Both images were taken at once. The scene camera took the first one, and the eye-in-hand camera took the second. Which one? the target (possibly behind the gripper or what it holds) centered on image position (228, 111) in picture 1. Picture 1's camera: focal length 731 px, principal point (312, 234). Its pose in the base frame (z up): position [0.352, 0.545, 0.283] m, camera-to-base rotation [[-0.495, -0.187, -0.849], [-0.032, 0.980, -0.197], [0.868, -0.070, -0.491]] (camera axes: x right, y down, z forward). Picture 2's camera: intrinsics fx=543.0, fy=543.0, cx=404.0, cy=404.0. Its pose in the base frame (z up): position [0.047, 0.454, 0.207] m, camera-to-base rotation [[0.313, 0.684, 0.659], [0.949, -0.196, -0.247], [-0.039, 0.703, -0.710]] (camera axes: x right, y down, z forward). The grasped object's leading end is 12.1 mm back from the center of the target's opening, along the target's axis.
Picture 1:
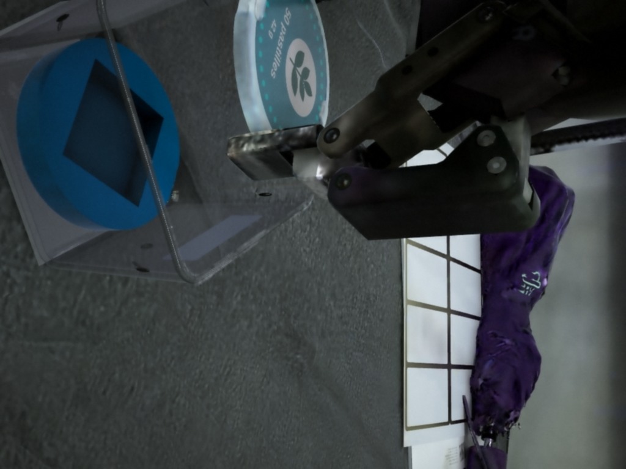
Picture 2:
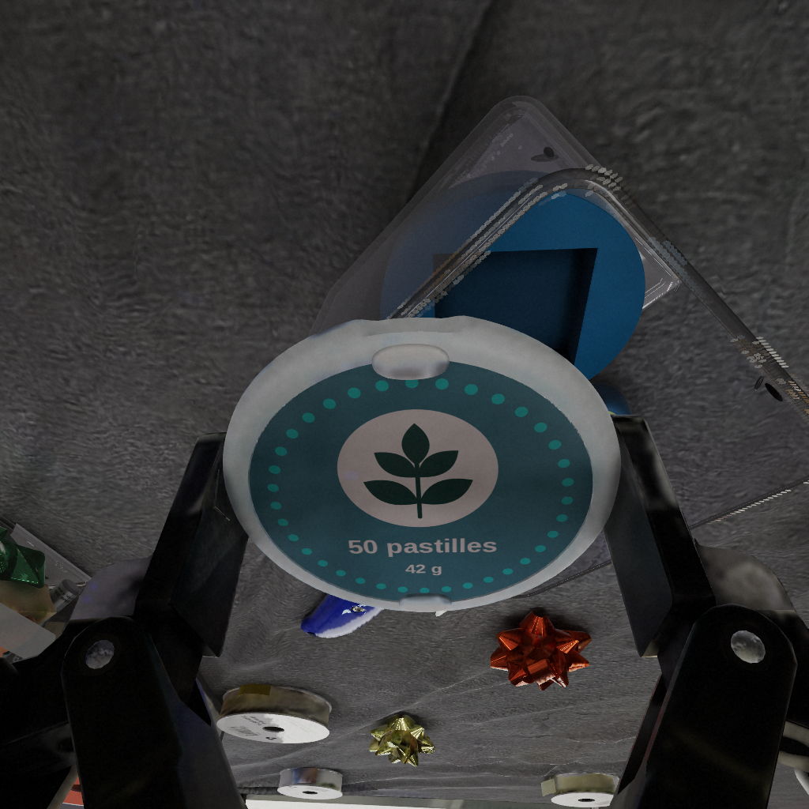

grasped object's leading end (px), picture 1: (281, 66)
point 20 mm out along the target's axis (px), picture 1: (273, 103)
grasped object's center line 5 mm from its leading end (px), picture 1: (293, 65)
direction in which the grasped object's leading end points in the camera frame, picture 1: [-0.92, 0.00, 0.38]
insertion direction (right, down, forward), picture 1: [-0.87, 0.07, 0.49]
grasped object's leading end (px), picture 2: (419, 484)
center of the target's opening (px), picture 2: (533, 467)
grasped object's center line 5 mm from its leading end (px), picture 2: (419, 502)
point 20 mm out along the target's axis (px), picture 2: (545, 544)
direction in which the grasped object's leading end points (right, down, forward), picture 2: [0.03, -0.60, 0.80]
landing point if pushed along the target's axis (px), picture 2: (420, 439)
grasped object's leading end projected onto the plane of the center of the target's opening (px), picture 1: (255, 72)
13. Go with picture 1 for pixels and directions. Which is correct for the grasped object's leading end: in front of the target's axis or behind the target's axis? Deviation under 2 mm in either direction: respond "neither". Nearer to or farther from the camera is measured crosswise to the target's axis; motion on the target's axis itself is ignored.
behind
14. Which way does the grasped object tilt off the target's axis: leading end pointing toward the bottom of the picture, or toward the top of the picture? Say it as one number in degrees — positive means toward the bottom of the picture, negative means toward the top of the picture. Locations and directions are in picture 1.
-6.0
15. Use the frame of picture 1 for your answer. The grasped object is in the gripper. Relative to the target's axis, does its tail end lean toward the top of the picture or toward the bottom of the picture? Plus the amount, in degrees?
6.0° down
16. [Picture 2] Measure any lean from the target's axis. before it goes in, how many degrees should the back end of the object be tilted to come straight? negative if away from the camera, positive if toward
-8.0°
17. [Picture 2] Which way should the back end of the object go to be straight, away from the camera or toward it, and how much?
Away from the camera, 8.0 degrees.
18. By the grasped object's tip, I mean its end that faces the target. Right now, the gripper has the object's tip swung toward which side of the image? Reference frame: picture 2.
Left
